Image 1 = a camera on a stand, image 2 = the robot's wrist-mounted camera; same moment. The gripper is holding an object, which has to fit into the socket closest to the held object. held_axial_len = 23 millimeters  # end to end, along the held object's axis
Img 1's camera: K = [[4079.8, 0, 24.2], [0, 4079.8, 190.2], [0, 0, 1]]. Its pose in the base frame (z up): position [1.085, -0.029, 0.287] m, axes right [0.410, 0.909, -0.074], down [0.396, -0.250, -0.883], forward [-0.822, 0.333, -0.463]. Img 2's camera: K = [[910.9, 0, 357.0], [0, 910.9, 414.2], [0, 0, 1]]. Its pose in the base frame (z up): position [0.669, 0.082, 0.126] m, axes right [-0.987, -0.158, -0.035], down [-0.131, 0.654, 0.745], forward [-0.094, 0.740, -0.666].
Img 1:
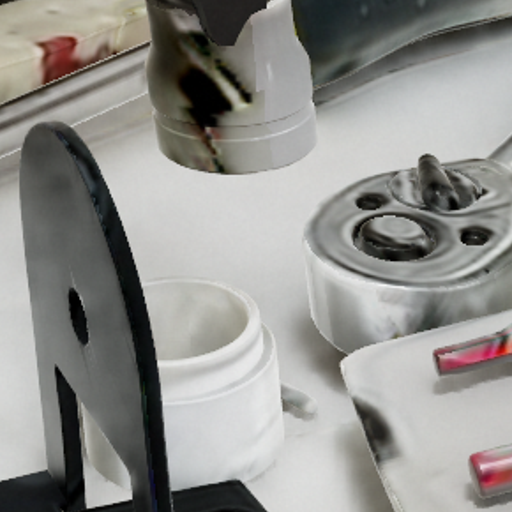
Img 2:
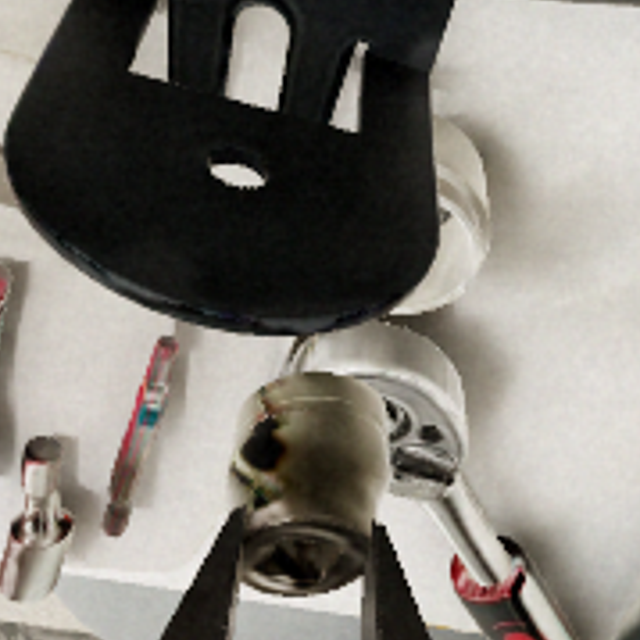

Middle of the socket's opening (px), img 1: [171, 319]
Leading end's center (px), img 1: [237, 144]
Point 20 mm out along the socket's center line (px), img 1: [162, 186]
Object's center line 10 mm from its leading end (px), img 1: [232, 74]
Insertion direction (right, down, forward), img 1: [0.07, 0.88, 0.46]
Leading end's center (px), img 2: [312, 419]
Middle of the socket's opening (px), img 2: [401, 253]
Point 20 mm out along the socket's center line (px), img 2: [400, 348]
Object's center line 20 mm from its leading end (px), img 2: [302, 549]
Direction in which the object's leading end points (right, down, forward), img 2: [0.02, -0.74, 0.67]
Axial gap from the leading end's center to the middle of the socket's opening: 29.1 mm
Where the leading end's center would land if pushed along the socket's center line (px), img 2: [325, 275]
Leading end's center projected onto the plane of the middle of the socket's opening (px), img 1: [248, 340]
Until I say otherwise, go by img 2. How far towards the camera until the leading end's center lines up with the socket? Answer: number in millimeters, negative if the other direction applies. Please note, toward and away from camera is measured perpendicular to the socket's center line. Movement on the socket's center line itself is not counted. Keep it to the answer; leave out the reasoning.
4.8
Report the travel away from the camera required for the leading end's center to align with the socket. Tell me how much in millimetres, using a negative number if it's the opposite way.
-4.8
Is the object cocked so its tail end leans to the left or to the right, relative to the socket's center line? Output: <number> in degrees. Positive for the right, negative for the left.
1
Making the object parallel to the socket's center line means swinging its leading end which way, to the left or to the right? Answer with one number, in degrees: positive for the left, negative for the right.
-1
